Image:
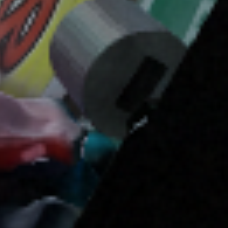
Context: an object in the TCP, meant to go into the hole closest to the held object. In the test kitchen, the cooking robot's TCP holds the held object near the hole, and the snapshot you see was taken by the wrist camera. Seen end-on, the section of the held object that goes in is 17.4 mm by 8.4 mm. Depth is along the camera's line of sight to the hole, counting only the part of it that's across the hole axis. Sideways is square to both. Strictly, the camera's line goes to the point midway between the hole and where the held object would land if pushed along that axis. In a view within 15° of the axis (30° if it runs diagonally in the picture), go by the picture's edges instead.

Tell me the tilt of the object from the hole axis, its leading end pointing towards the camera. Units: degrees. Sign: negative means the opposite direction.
1
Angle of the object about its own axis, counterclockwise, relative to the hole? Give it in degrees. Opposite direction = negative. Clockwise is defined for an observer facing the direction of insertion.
3
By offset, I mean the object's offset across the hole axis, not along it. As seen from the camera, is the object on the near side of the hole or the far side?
far
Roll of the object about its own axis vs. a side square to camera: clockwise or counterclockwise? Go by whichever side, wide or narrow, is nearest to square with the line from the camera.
counterclockwise
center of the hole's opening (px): [141, 85]
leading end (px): [141, 115]
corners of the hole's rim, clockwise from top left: [146, 54], [169, 66], [137, 116], [113, 105]
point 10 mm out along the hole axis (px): [154, 99]
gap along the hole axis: 3.5 mm
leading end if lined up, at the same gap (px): [146, 90]
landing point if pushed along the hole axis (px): [137, 110]
